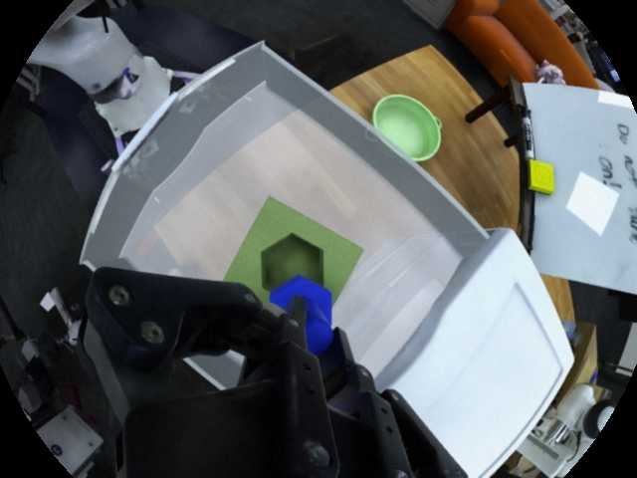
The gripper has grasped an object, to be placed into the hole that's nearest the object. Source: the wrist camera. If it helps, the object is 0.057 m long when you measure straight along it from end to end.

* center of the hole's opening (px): [292, 269]
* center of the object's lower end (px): [299, 306]
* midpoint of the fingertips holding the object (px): [310, 326]
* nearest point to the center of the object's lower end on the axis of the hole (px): [292, 269]
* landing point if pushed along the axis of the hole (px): [299, 305]
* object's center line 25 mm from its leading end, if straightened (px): [300, 316]
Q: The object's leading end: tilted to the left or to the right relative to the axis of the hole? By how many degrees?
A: 6° left
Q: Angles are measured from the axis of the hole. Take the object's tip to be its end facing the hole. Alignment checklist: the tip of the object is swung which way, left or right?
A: left
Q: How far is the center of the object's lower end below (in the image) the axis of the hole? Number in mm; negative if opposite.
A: +27.9
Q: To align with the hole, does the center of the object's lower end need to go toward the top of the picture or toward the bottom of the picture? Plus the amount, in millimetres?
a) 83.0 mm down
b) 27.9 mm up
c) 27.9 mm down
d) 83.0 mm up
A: b
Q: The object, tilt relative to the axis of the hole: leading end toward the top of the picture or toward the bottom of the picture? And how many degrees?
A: 3° up
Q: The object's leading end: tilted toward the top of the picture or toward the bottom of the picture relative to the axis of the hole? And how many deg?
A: 3° up
